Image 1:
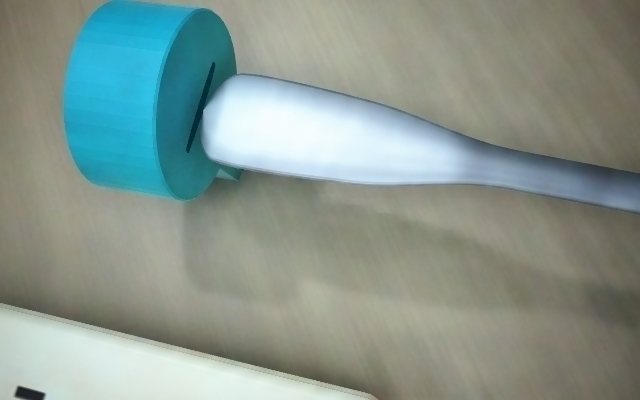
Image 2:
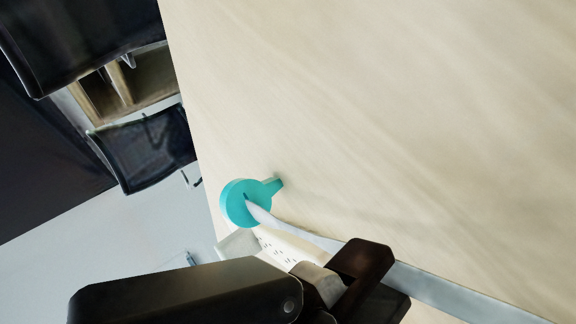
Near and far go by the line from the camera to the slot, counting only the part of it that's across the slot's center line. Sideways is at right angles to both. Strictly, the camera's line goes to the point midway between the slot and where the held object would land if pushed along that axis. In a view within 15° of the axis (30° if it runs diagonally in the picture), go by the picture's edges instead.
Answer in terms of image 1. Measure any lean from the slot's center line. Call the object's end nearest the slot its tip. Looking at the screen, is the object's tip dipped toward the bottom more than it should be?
No

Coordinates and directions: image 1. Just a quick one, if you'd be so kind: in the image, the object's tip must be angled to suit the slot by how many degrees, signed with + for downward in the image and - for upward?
+4°

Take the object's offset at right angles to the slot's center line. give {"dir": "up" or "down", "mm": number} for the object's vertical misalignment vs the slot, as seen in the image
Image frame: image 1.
{"dir": "down", "mm": 0.9}

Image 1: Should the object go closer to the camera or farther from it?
Farther
